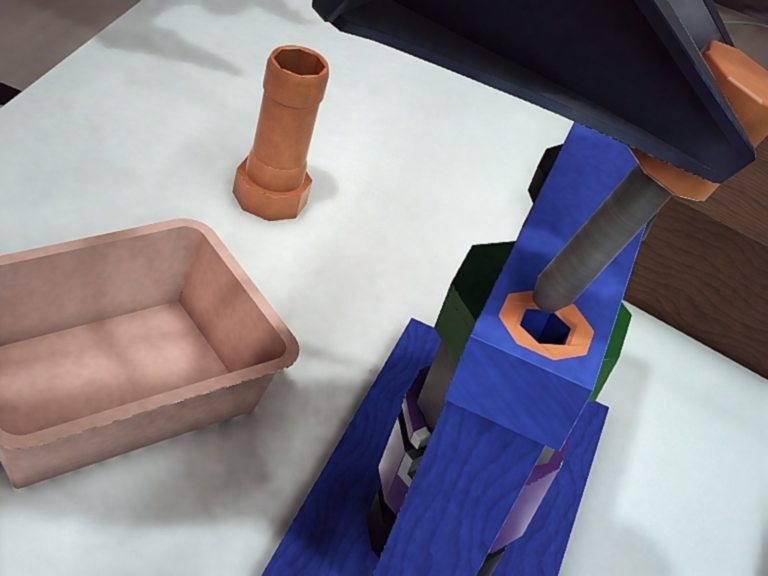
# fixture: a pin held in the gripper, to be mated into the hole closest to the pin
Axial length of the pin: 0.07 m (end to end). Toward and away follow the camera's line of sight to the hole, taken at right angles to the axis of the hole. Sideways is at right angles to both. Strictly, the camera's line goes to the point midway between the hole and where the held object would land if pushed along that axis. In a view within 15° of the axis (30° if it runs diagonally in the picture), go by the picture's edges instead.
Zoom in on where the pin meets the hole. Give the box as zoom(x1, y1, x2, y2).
zoom(460, 150, 680, 370)
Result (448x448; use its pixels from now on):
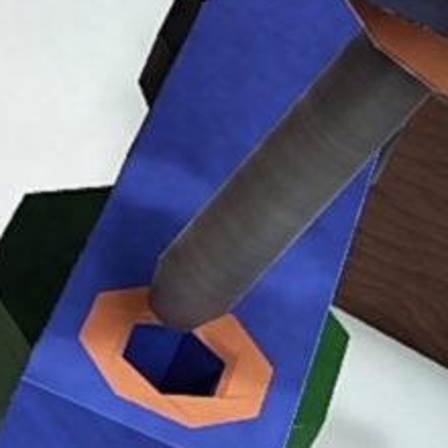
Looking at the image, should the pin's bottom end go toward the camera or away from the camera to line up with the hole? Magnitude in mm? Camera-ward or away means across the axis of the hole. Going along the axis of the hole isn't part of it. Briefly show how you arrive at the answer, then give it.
Bottom at (168, 312), hole at (176, 353)
Gap along the axis ≈ 3.8 mm
Pushed straight in, it lands at (157, 335)
Its miss has a component of 8.4 px away from the camera
Scale that way ≈ 5.39 px/mm
Offset = 8.4 / 5.39 = 1.6 mm
Answer: Toward, 1.6 mm
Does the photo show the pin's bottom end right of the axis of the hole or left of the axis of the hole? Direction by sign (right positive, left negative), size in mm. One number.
-2.8
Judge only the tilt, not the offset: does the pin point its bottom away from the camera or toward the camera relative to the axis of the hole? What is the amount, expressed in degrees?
Toward, 7°
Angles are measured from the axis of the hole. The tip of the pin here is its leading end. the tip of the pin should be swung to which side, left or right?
right
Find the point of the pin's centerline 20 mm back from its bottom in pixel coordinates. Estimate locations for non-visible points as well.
(275, 194)
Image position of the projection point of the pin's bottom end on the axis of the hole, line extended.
(187, 330)
